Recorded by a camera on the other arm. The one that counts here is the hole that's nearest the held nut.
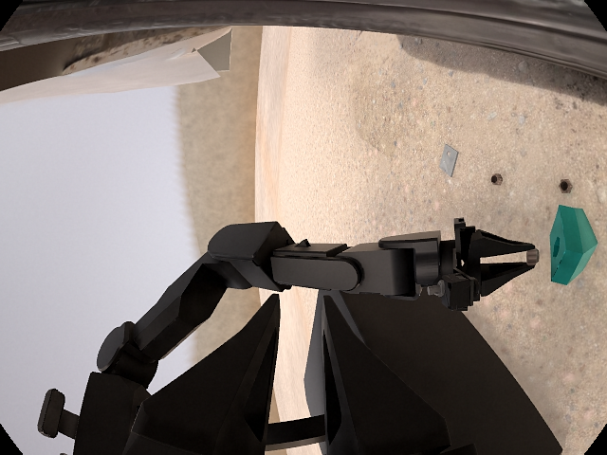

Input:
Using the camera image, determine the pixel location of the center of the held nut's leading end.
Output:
(538, 255)

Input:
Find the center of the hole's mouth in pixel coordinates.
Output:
(556, 247)

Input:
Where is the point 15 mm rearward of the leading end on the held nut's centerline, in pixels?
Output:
(527, 256)

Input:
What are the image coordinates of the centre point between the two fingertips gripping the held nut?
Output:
(533, 255)

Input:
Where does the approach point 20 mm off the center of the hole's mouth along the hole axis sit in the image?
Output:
(542, 244)

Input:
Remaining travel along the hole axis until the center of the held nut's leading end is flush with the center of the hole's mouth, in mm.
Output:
20.1 mm

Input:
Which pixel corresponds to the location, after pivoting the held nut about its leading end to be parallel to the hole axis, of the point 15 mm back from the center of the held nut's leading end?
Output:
(527, 253)

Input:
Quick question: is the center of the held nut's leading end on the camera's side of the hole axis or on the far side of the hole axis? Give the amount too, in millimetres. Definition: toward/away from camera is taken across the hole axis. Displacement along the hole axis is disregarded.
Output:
Can't tell exactly from this view: probably between 3.0 mm to the far side and 24.0 mm to the far side. A closer look or another angle would help.

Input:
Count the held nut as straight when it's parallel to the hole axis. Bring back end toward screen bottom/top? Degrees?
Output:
Toward screen top, 14°

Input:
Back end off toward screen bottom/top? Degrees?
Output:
Toward screen bottom, 14°

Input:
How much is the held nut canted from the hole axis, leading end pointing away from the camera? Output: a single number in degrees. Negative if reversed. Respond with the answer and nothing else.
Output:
-5
